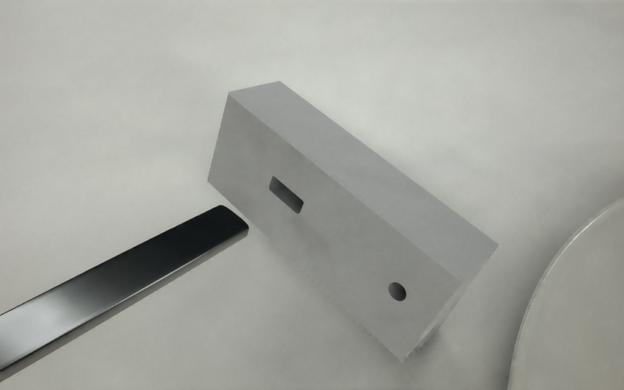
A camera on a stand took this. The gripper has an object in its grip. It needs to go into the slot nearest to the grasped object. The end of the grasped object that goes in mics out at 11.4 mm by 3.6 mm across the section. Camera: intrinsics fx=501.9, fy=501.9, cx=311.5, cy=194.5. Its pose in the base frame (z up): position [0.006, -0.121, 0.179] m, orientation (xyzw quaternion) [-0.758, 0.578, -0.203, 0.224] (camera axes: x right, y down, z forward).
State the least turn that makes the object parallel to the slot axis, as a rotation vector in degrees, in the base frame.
[0, 3, -2]

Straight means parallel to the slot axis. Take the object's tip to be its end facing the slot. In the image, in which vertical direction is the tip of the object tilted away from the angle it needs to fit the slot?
Up

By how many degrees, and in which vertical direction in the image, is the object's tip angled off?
4° up

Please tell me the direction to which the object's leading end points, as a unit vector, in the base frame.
[0.84, -0.44, -0.33]

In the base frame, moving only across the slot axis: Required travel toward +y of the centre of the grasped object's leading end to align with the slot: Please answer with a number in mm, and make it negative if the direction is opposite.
1.7

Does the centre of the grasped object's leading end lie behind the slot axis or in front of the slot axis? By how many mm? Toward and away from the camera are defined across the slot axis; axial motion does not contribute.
in front, 2.6 mm

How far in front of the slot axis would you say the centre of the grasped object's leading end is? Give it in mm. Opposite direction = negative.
2.6

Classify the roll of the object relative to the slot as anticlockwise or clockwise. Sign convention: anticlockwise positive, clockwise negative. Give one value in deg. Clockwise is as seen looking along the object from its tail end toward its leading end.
3
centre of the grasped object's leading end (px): (235, 219)
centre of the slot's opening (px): (285, 195)
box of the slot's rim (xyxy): [268, 175, 304, 215]
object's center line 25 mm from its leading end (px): (155, 263)
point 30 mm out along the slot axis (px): (206, 231)
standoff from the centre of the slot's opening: 21.9 mm
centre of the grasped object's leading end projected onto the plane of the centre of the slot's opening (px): (291, 193)
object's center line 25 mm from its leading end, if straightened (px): (153, 257)
